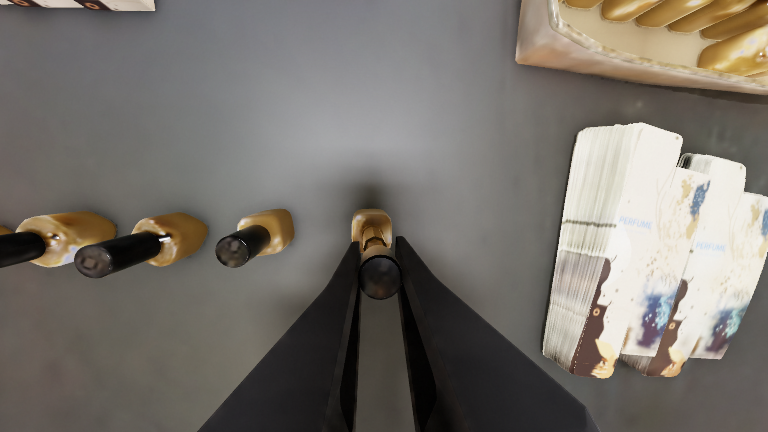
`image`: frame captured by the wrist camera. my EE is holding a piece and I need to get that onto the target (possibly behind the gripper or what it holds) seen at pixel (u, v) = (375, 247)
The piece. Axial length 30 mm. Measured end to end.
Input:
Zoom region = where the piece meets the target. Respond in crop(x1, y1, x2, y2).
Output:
crop(300, 230, 420, 350)
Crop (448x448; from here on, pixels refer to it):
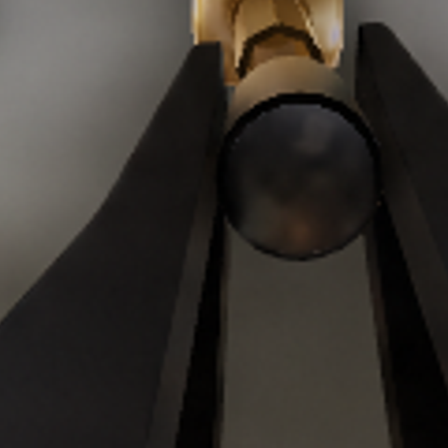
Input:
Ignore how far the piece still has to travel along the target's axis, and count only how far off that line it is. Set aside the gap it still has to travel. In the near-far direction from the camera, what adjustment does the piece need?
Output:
Move it nearer the camera.
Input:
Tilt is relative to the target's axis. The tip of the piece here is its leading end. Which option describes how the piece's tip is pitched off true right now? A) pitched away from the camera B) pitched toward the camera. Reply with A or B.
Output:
A
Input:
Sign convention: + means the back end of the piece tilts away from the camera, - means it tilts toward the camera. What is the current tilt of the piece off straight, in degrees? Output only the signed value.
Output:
-9
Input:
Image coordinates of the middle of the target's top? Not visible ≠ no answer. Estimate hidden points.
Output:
[280, 66]
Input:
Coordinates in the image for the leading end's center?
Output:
[292, 119]
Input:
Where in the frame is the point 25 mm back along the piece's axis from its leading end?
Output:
[298, 167]
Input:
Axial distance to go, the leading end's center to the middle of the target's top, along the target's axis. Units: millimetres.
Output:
11.2 mm
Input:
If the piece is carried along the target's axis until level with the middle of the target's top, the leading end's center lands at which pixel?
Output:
[286, 91]
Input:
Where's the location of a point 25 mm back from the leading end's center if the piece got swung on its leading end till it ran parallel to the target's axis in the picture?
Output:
[310, 202]
